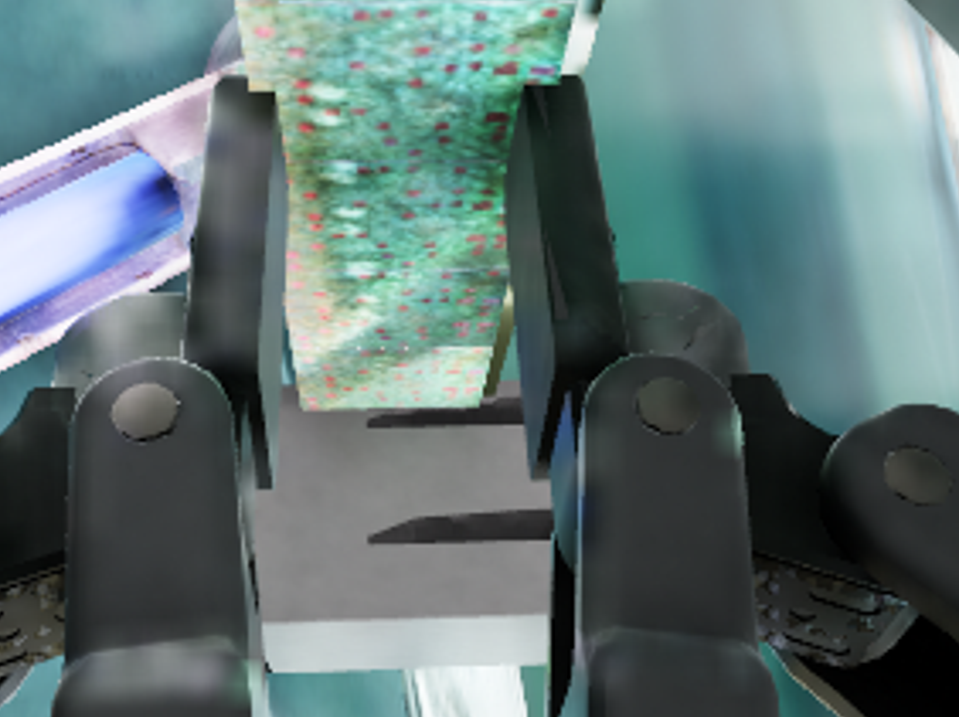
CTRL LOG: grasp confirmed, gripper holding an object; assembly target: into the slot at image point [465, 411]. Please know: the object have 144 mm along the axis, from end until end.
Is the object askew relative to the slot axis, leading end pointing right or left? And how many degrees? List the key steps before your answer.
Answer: Leading end at (398, 397)
50 mm back along its center line: (406, 277)
If it were straight, that would be at (406, 271)
The difference has a component of 0.8 px right
At about 7.28 px/mm, that's 0.8 / 7.28 = 0.1 mm
Its tail end leans asin(0.1 / 50) = 0° that way
So: 0°
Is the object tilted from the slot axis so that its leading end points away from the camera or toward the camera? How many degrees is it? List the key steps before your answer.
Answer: Leading end at (398, 397)
50 mm back along its center line: (406, 277)
If it were straight, that would be at (406, 271)
The difference has a component of 6.1 px toward the camera
At about 6.55 px/mm, that's 6.1 / 6.55 = 0.9 mm
Its tail end leans asin(0.9 / 50) = 1° that way, so its leading end points away from the camera
So: away, 1°
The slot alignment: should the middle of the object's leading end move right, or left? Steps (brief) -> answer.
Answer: Leading end at (398, 397), slot at (465, 411)
Gap along the axis ≈ 0.5 mm
Pushed straight in, it lands at (398, 398)
Its miss has a component of 68.1 px left
Scale that way ≈ 5.74 px/mm
Offset = 68.1 / 5.74 = 11.9 mm
So: right
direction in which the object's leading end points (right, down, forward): [-0.04, 0.43, 0.90]
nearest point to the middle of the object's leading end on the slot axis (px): (466, 410)
